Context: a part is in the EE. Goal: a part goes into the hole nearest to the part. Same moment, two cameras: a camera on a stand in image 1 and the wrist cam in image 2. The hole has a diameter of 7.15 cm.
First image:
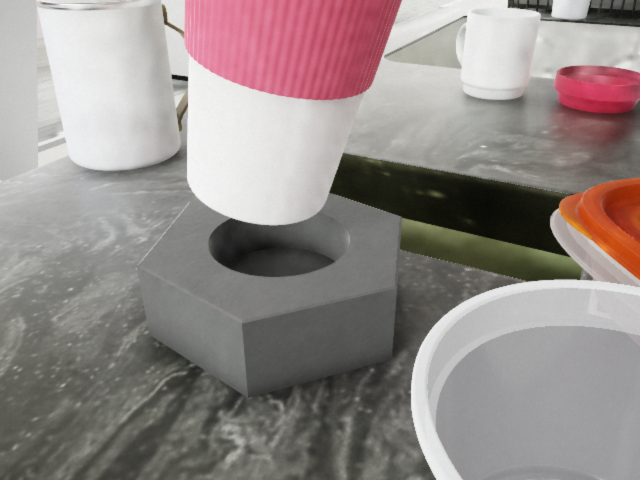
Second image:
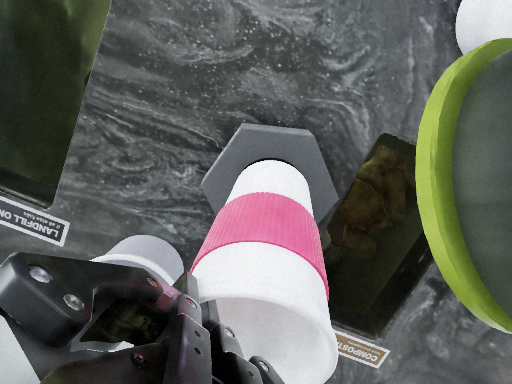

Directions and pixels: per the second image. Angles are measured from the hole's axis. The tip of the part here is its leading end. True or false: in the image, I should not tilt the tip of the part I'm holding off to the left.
False
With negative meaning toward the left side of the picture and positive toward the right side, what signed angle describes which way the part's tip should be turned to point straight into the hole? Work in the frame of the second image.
-8.2°
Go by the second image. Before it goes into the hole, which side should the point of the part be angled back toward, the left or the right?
It should be angled back toward the left.
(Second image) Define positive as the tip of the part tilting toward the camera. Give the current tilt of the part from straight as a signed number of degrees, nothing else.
12.0
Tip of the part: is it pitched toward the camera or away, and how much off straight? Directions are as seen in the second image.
Toward, 12.0°
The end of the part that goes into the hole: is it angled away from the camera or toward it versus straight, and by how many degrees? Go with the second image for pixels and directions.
Toward the camera, 12.0°
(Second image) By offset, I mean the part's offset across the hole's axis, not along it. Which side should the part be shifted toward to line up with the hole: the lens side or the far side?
the far side
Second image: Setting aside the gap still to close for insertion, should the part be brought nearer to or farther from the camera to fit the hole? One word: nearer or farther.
farther
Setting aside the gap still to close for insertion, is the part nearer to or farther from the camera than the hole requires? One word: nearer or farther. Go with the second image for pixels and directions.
nearer
